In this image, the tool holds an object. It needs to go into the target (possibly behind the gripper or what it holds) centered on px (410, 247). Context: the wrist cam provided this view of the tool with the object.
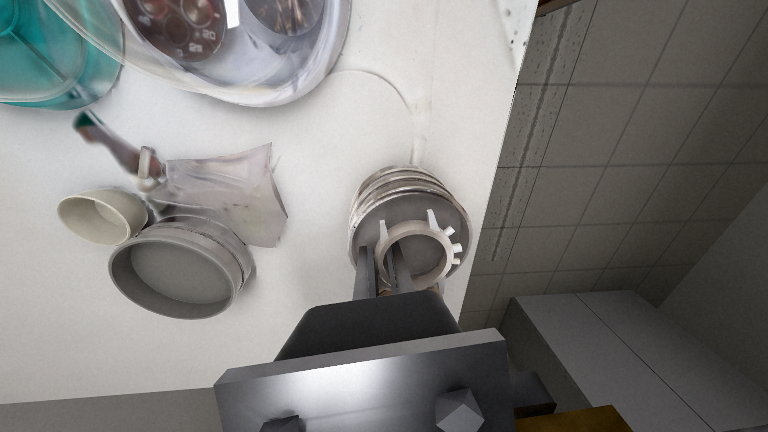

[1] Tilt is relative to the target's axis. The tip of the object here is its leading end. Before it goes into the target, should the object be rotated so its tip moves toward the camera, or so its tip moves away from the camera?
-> It should be rotated so its tip moves toward the camera.
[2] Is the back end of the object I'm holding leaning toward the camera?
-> Yes.
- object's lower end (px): (412, 251)
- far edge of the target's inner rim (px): (422, 287)
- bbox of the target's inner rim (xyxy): [351, 193, 469, 289]
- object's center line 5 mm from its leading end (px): (413, 257)
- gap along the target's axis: 2.9 mm
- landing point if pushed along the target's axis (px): (411, 248)
